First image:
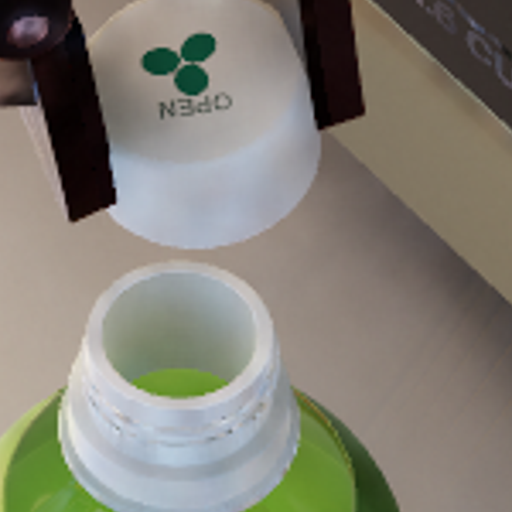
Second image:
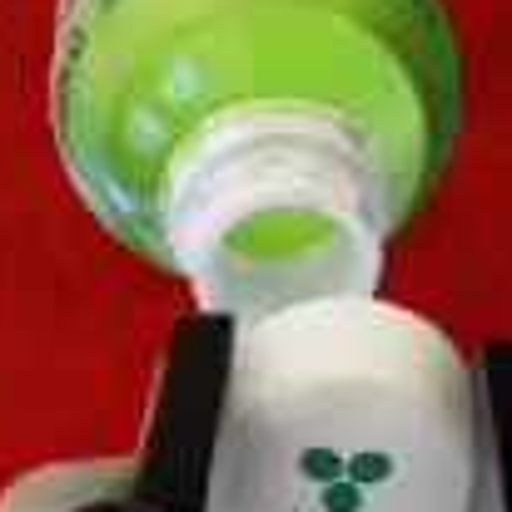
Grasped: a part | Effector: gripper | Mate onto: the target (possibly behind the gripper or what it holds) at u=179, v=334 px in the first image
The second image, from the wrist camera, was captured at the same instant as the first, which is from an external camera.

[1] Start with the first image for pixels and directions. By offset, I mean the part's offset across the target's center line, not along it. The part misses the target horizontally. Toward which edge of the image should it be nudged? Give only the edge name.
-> left
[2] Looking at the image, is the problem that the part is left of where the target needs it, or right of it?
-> It's right of it.
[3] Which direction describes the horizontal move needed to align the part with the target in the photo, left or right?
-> Left
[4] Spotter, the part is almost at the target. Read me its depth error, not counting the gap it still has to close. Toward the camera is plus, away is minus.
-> -3.2 mm
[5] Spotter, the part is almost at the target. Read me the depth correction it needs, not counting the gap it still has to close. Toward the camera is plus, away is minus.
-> +3.2 mm
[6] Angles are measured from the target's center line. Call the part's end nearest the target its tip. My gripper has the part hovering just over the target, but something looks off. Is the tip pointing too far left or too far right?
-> Too far right.
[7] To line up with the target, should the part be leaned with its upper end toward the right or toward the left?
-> Its upper end should be leaned toward the right.
